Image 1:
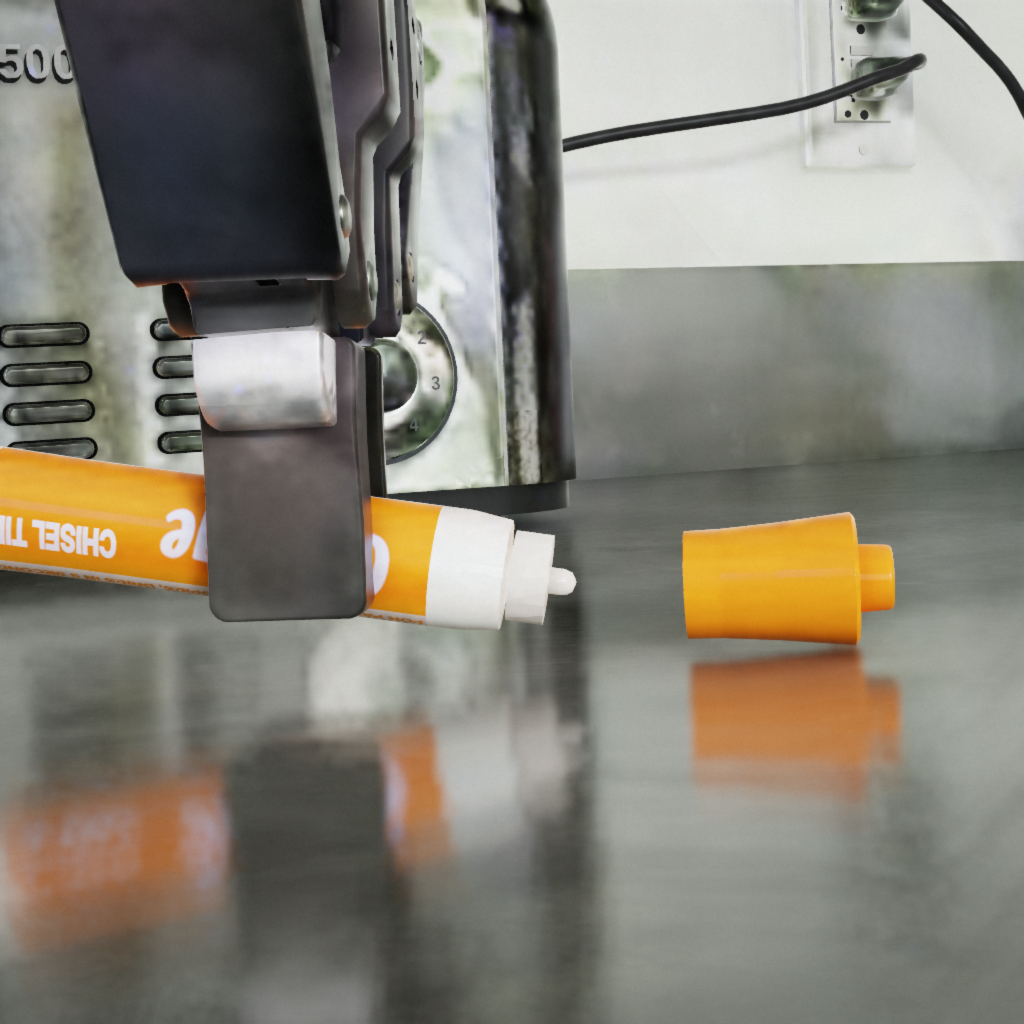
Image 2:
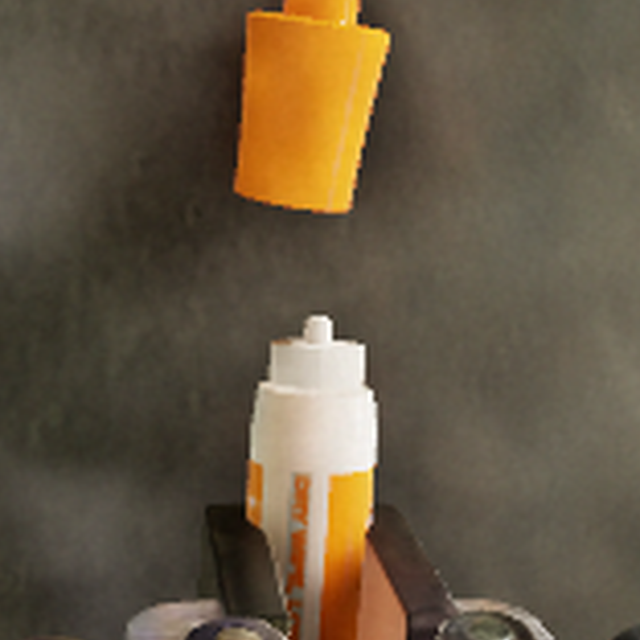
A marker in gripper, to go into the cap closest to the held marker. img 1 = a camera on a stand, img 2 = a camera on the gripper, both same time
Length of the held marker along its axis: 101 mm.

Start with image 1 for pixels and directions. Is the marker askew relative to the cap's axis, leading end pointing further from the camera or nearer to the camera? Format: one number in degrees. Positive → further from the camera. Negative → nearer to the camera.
6
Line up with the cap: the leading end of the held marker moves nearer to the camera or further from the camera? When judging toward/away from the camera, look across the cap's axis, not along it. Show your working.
Image 1: leading end at (576, 583), cap at (686, 584)
Image 2: leading end at (319, 315), cap at (292, 198)
Let g be the gap along the axis, d the offset away from image 1's camera, and s the offset downward in image 1
s ≈ -0.7 mm
In image 1 it looks 15.4 mm out along the axis: 1.0 g - 0.05 d = 15.4
In image 2 it looks 6.2 mm across the axis (right is positive): -1.0 d - 0.07 s = 6.2
Solving: g = 15.1 mm, d = -6.2 mm
Answer: further
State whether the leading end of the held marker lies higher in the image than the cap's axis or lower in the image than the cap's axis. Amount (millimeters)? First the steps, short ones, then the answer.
Leading end at (576, 583), cap at (686, 584)
Gap along the axis ≈ 15.1 mm
Pushed straight in, it lands at (683, 579)
Its miss has a component of 5.3 px toward the top of the picture
Scale that way ≈ 7.09 px/mm
Offset = 5.3 / 7.09 = 0.7 mm
Answer: higher, 0.7 mm
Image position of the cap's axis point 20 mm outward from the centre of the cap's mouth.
(547, 590)
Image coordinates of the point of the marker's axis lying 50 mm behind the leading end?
(228, 537)
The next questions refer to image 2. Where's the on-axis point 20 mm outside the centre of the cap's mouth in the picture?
(268, 342)
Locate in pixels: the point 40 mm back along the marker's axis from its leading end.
(302, 599)
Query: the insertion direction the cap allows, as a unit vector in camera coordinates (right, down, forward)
[0.13, -0.94, -0.32]
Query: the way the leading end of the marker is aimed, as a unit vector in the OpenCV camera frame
[0.04, -0.99, -0.15]
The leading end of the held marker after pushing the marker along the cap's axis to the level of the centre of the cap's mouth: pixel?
(338, 206)
